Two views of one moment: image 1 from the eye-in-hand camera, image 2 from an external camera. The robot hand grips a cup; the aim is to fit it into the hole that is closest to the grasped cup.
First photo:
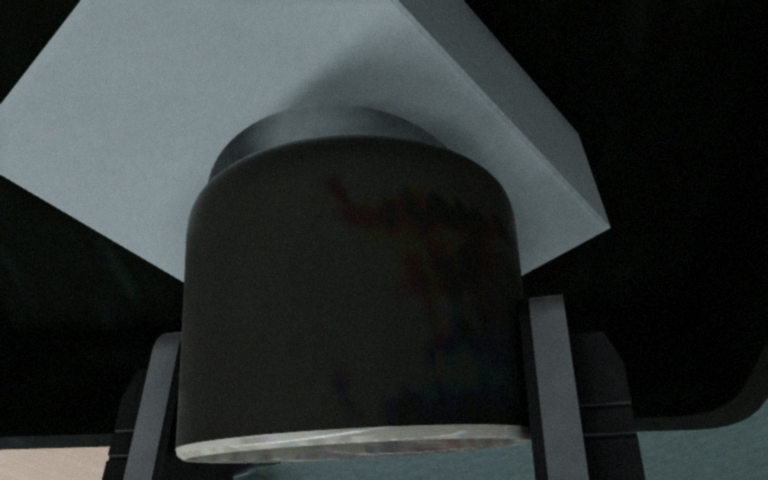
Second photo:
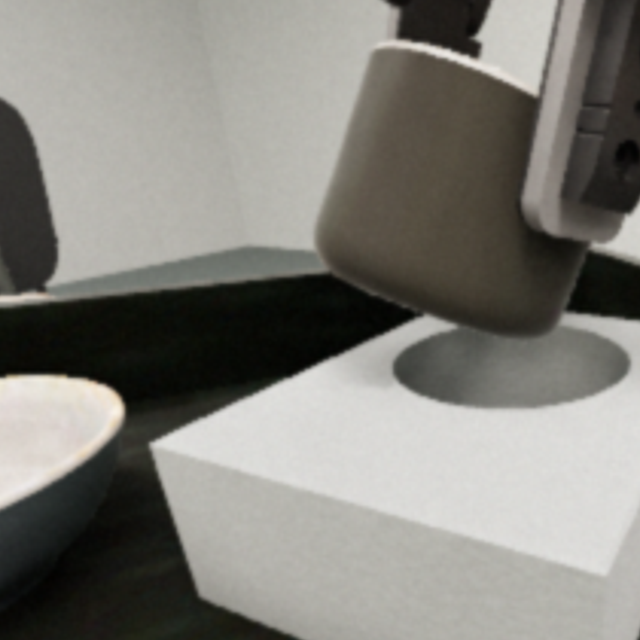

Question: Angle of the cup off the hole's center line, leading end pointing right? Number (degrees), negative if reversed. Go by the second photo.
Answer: -23

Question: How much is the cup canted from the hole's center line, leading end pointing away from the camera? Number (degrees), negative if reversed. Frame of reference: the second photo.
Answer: -11

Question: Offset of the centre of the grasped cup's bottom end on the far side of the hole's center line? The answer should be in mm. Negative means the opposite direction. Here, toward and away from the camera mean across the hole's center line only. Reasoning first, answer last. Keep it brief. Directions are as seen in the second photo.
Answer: The second photo: leading end at [433, 305], hole at [513, 357]
The first photo: leading end at [352, 199], hole at [341, 217]
Let g be the gap along the axis, d the offset away from the second photo's camera, and s the offset to the right in the second photo
s ≈ -18.2 mm
In the second photo it looks 12.3 mm out along the axis: 0.93 g + 0.36 d + 0.02 s = 12.3
In the first photo it looks 1.7 mm across the axis (right is positive): 0.98 d - 0.18 s = 1.7
Solving: g = 14.2 mm, d = -1.6 mm
Final answer: -1.6

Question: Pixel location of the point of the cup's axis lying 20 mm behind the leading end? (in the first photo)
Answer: [356, 304]

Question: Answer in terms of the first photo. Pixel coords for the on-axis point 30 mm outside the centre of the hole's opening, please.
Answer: [332, 327]

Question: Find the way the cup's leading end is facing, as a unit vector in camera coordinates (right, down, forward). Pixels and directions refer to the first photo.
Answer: [-0.05, -0.94, 0.35]

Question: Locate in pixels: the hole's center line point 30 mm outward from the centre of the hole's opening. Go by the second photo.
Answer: [510, 233]

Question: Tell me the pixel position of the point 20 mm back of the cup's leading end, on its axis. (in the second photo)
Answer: [462, 221]

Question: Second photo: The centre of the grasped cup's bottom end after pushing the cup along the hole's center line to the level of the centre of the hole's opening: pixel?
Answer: [438, 363]

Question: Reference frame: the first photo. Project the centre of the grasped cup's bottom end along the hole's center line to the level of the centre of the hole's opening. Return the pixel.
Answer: [355, 151]
